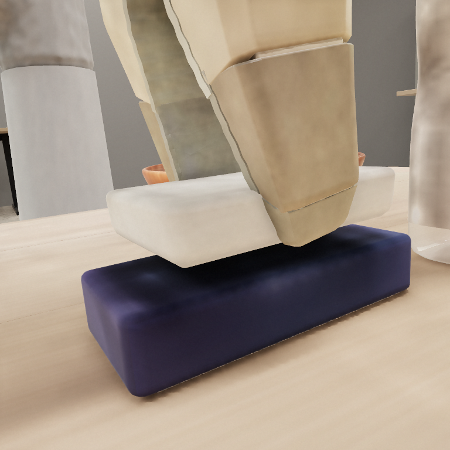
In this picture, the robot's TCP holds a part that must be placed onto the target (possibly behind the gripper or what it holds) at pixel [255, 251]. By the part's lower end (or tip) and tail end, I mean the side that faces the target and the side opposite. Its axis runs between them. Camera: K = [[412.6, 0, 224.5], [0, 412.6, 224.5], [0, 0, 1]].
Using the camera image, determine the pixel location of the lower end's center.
(253, 228)
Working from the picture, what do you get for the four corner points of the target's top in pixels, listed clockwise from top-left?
(75, 271), (318, 216), (416, 232), (125, 321)
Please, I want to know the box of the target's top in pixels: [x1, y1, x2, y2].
[75, 216, 416, 321]
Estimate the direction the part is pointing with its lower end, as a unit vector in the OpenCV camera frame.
[0.08, 0.97, 0.21]
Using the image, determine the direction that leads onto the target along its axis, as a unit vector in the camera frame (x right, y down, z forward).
[0.07, 0.97, 0.21]
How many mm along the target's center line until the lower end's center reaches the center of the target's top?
11.3 mm
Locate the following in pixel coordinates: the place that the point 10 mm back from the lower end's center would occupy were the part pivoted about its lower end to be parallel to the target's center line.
(251, 204)
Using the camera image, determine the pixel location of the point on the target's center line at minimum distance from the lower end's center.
(253, 224)
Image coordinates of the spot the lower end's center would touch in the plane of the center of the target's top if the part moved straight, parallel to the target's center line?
(254, 256)
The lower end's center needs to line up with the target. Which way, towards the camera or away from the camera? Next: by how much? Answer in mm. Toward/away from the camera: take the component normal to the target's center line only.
7.5 mm away
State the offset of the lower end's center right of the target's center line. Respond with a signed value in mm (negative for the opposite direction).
-0.2
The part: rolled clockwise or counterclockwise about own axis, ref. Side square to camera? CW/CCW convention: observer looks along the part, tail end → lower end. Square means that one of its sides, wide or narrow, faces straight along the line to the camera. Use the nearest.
counterclockwise
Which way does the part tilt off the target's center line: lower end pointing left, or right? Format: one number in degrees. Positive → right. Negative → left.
0
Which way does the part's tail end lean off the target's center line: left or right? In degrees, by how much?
0 deg
